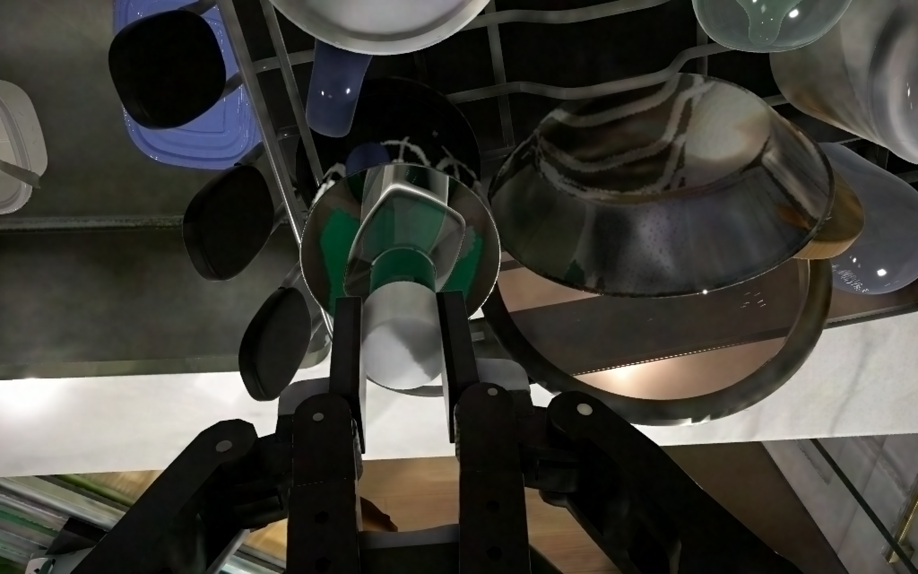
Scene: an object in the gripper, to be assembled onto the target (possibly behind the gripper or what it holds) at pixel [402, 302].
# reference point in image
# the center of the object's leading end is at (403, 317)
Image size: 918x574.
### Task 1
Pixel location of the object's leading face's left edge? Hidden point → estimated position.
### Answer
(361, 317)

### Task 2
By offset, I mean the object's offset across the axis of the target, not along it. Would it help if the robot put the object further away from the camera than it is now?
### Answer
Yes

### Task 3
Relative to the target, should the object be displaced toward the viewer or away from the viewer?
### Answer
Away from the viewer

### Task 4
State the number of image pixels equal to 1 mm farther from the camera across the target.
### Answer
2.9

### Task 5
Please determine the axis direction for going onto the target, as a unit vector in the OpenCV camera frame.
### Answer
[-0.07, -0.49, 0.87]

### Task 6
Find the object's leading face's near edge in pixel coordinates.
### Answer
(403, 280)

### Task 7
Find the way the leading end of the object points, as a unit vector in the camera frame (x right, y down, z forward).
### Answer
[-0.08, -0.51, 0.86]

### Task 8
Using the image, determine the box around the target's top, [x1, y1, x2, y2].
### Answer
[368, 272, 436, 330]

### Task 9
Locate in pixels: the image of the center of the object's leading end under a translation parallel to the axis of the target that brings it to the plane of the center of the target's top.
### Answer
(403, 292)

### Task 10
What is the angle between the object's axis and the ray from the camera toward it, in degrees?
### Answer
33°

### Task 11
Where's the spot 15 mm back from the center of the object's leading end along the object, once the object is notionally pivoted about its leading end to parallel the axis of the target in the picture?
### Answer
(403, 347)

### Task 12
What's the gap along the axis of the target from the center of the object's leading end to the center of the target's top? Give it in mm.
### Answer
13.7 mm

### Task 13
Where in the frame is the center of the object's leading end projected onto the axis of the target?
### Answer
(402, 326)

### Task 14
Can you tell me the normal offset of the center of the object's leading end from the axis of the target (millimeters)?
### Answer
3.3 mm
